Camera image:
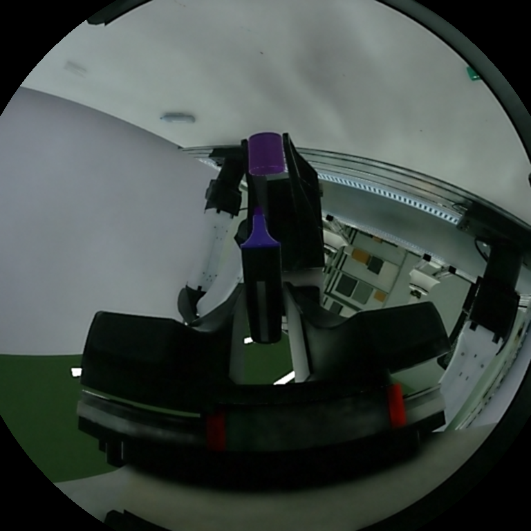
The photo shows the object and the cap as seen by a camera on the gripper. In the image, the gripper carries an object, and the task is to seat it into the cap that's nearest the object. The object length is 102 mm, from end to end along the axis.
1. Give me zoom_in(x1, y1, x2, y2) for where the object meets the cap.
zoom_in(220, 150, 330, 260)
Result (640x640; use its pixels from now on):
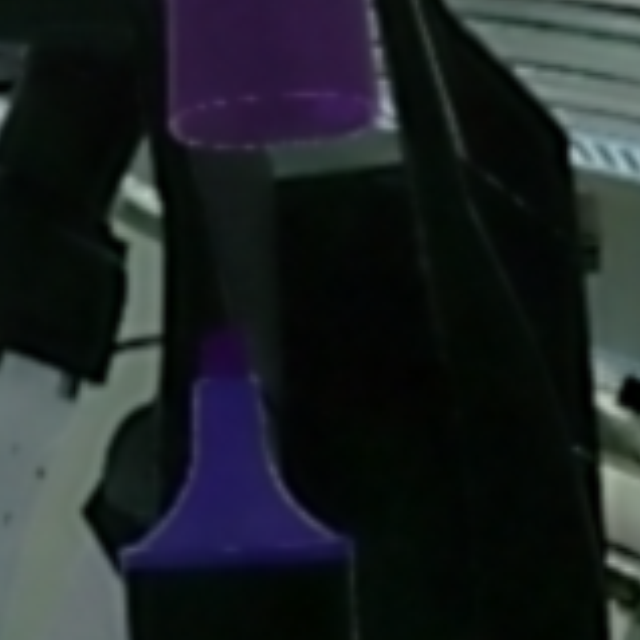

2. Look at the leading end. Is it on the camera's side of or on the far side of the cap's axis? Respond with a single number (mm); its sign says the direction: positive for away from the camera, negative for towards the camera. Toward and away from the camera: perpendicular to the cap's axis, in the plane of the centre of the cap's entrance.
-5.5

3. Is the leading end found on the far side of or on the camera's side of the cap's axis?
camera's side

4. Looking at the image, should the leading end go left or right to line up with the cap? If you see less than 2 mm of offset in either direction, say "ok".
right

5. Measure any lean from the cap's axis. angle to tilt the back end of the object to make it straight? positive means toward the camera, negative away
+8°

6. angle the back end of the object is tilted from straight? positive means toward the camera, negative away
-8°

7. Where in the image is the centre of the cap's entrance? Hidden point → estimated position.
(275, 121)

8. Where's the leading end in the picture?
(224, 325)

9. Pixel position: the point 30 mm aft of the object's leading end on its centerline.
(238, 577)

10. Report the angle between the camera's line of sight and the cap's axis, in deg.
66°

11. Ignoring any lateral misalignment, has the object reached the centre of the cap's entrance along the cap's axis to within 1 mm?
no

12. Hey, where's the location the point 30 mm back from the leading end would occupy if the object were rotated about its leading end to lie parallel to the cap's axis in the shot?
(236, 578)

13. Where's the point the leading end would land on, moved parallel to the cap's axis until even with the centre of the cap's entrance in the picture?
(213, 107)
